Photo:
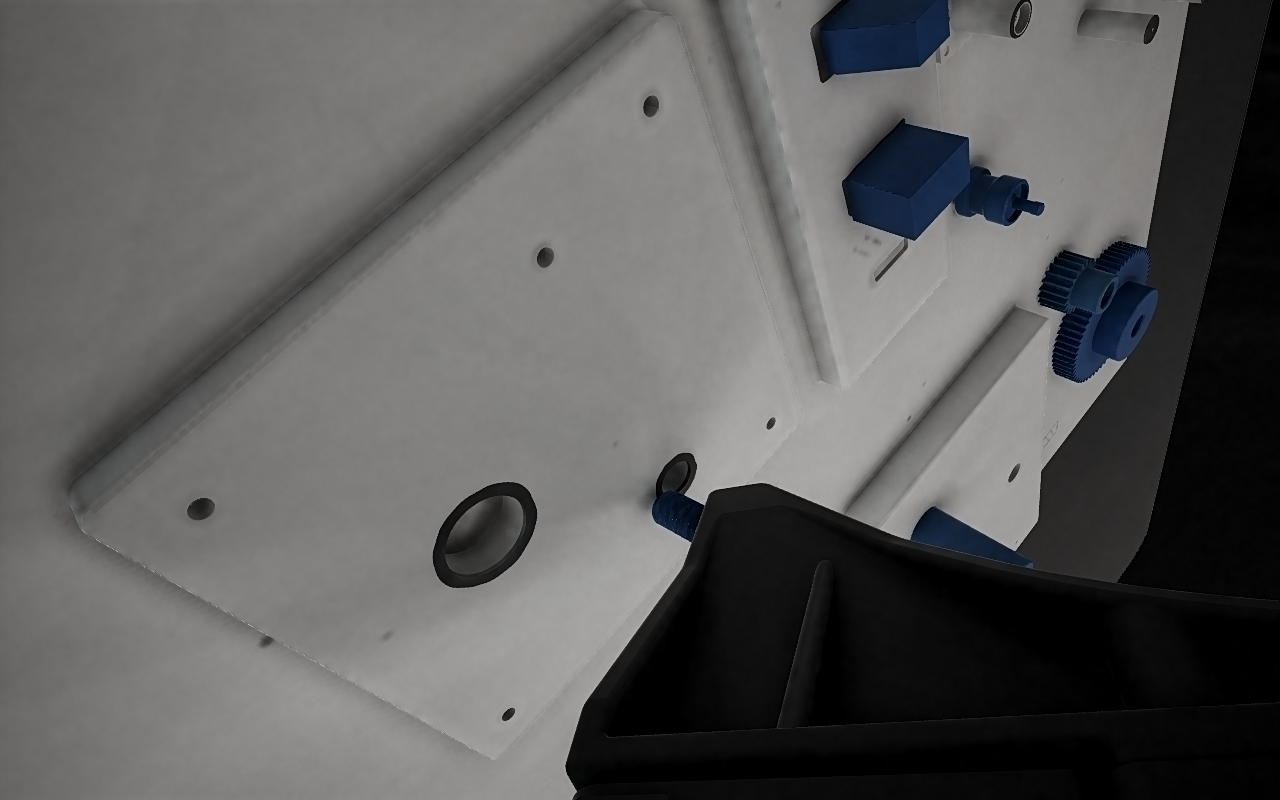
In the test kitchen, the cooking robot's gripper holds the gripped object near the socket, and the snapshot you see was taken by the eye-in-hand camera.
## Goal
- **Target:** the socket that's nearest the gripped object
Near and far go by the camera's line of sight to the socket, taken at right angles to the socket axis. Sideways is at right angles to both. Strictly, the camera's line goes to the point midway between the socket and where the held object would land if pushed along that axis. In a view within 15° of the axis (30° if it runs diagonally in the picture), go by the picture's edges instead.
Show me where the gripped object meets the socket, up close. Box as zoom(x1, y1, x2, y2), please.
zoom(600, 440, 740, 580)
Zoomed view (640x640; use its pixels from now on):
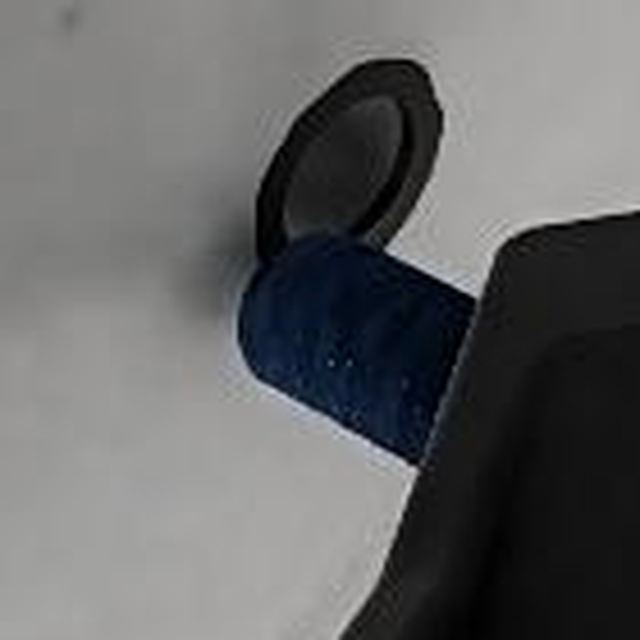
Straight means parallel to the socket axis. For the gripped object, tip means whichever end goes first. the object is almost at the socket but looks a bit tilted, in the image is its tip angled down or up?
its tip is angled down.
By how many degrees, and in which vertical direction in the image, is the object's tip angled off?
6.4° down
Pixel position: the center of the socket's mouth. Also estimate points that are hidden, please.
(350, 176)
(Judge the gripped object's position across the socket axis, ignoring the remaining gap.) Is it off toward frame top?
No
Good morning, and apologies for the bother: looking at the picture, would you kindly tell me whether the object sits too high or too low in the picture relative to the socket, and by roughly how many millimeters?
Too low, by 6.4 mm
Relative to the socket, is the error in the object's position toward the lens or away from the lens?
Toward the lens
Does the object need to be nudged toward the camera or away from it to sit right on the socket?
Away from it
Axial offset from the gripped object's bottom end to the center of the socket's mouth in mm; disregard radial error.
3.5 mm
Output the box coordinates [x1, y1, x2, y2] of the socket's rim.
[283, 97, 415, 255]
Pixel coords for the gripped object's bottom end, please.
(304, 307)
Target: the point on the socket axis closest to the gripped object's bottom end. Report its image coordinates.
(400, 211)
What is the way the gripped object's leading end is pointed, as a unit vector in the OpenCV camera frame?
[-0.57, -0.19, 0.80]
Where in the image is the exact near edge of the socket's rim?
(308, 145)
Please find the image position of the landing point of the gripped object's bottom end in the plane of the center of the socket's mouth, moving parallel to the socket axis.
(254, 271)
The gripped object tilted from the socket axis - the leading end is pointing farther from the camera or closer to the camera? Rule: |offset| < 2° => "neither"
farther
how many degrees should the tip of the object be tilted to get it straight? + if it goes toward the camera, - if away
+15.1°
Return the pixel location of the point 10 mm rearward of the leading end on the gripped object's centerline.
(434, 373)
